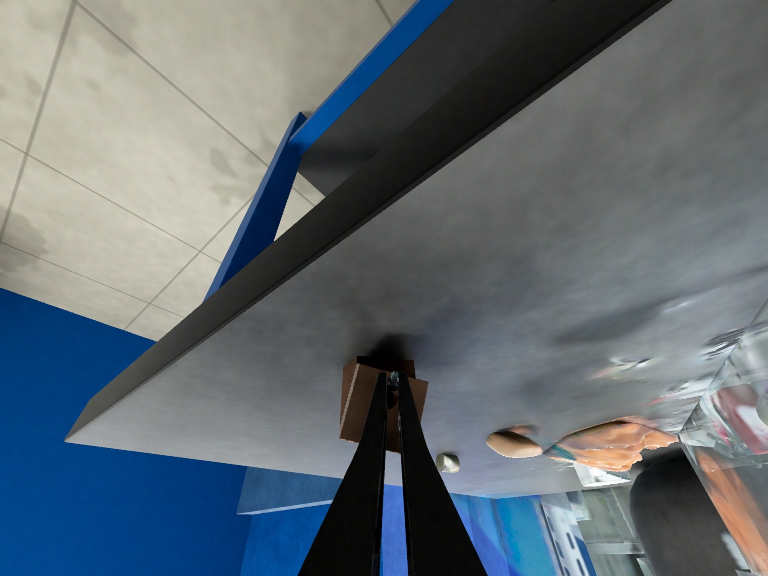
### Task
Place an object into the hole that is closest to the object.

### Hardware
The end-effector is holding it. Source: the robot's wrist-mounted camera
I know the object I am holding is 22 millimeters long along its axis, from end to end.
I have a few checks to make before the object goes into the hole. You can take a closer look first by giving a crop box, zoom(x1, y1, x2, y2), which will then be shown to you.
zoom(340, 350, 440, 450)
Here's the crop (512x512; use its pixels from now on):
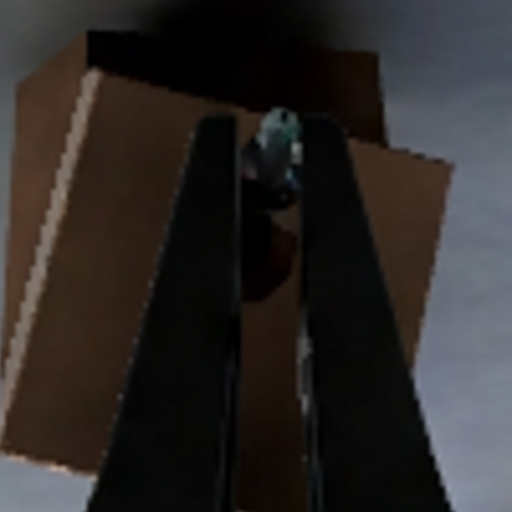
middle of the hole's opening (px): [238, 242]
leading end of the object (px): [269, 176]
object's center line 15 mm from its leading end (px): [276, 145]
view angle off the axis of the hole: 10 deg
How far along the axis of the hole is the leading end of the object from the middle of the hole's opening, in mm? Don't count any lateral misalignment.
Hard to tell when looking along the axis: probably 0 to 11 mm. A side view would settle it.
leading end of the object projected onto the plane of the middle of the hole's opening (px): [257, 172]
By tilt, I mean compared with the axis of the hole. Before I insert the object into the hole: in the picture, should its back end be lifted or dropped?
Dropped
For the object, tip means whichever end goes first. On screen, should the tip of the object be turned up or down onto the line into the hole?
up
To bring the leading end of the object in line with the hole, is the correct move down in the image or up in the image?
down
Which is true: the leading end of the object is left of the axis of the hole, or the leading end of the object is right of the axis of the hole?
right
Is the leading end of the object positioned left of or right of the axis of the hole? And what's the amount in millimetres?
1.8 mm right
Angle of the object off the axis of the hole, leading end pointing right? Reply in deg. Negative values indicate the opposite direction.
7
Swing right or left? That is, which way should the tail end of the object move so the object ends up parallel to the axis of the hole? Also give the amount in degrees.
7 deg right
